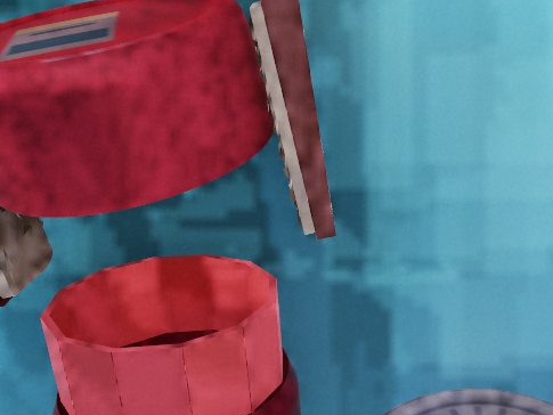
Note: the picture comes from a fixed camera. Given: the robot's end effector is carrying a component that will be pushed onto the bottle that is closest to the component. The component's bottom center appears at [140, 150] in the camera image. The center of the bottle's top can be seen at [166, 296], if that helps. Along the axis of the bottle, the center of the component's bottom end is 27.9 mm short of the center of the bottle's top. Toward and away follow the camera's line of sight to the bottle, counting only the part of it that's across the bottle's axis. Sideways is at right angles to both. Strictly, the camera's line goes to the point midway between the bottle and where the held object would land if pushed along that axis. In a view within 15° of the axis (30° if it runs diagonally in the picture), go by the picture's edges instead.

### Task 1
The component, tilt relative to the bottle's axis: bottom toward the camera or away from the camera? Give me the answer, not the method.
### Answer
away
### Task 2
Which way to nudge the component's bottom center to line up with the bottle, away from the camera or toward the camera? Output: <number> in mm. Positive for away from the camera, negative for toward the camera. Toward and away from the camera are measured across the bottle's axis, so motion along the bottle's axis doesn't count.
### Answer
-2.7
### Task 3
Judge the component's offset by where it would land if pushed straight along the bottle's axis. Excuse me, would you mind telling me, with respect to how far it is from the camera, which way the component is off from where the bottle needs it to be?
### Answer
Too far from the camera
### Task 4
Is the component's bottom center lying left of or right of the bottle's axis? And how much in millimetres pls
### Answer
left, 0.5 mm
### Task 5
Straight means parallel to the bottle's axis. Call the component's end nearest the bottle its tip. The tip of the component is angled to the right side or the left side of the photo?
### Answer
It is angled to the right side.
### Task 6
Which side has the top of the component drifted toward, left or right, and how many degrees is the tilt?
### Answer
Left, 11°
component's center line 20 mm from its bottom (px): [95, 36]
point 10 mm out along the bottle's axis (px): [158, 248]
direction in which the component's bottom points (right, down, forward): [0.11, 0.82, 0.57]
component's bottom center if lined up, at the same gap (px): [143, 153]
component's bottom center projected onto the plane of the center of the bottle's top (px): [162, 290]
